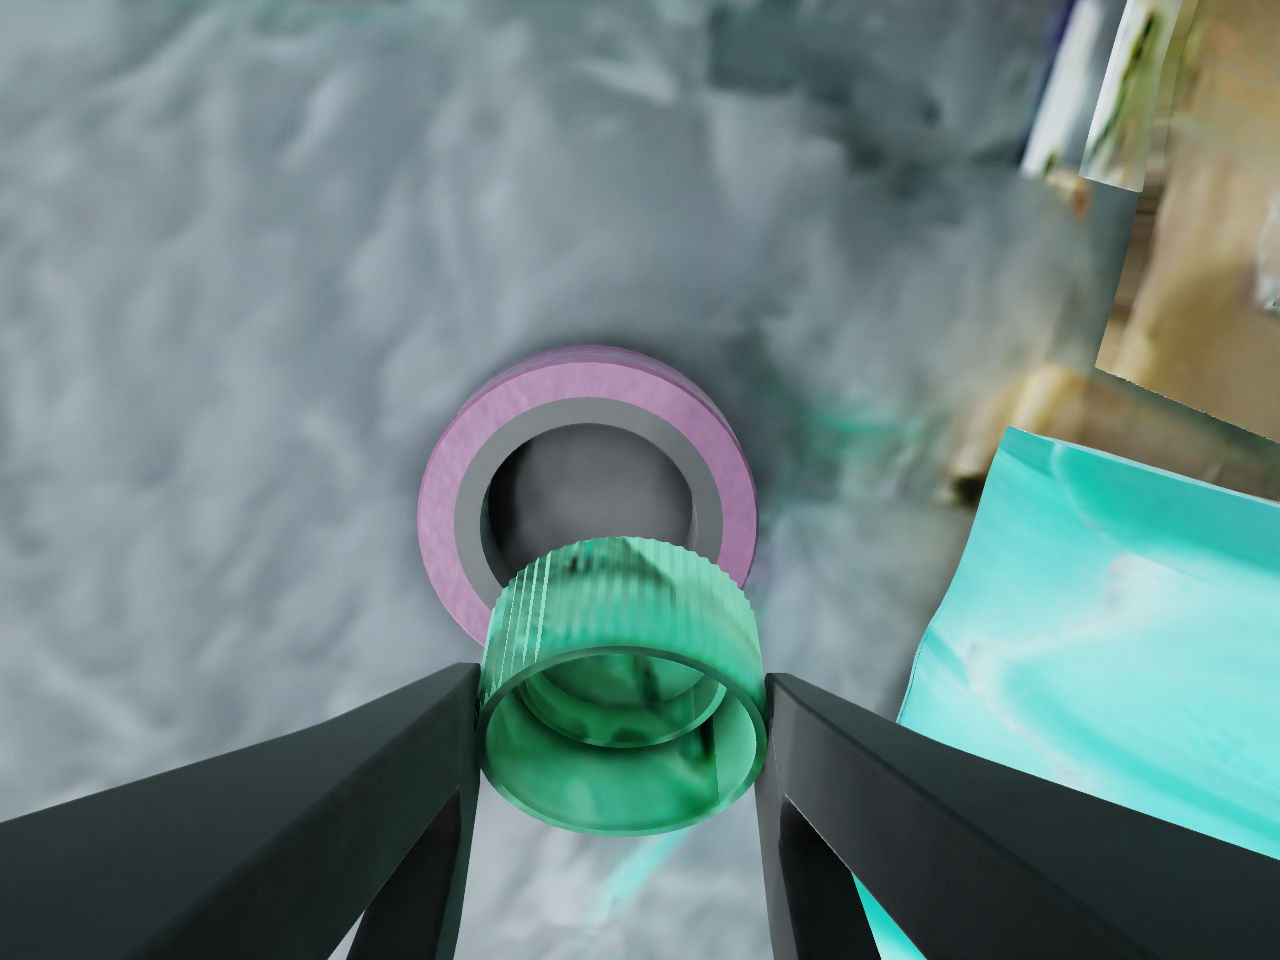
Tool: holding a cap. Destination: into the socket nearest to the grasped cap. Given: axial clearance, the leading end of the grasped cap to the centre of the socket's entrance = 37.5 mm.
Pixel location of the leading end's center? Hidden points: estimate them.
(623, 634)
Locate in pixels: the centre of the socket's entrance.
(589, 529)
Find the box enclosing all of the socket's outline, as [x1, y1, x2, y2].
[479, 423, 697, 628]
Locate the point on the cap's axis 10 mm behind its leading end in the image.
(621, 698)
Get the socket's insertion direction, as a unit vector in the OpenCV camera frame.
[-0.03, -0.29, 0.96]
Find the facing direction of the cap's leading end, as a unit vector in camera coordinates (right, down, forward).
[0.00, -0.58, 0.82]
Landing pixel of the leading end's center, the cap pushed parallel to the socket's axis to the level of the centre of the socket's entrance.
(621, 528)
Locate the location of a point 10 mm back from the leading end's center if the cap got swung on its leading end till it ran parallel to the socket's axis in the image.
(624, 674)
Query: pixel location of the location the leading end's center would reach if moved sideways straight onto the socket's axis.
(580, 634)
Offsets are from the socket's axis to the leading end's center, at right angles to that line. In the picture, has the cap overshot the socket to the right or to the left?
It has overshot to the right.
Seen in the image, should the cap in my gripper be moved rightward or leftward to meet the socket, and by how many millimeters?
Leftward, 5 mm
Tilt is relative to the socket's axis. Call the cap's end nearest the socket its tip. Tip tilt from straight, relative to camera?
19° toward the camera.
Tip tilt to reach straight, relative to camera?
19° away from the camera.
